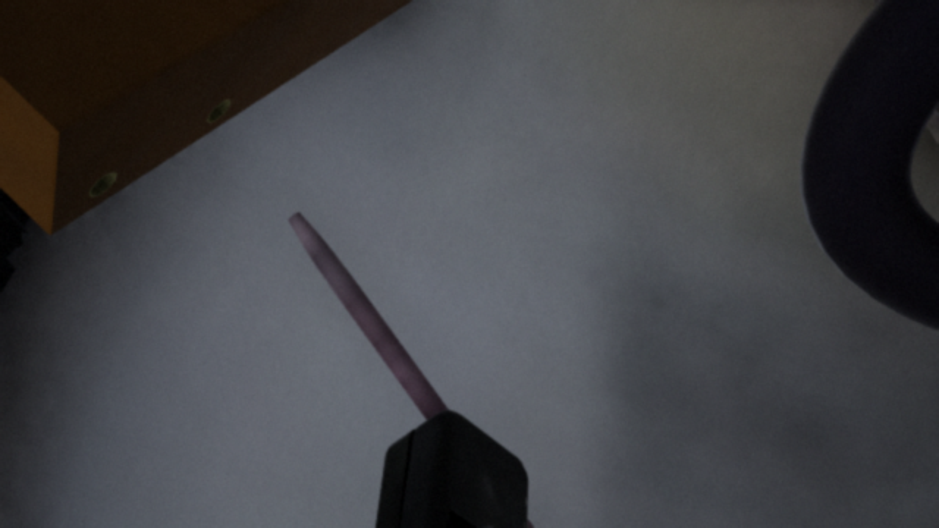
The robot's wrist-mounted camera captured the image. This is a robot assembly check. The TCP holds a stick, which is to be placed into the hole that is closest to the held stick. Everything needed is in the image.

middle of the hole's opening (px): x=218, y=111
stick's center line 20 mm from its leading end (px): x=358, y=305
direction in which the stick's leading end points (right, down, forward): [-0.59, -0.81, 0.04]
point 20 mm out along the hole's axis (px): x=299, y=188
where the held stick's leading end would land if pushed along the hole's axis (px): x=207, y=133
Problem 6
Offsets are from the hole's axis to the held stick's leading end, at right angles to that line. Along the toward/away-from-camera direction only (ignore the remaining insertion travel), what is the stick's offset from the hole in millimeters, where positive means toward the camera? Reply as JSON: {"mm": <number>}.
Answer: {"mm": -3.9}
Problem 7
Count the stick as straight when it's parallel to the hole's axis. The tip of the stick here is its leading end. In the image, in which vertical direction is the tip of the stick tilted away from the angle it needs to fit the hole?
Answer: Up
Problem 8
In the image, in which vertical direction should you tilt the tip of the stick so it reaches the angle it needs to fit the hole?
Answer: Down
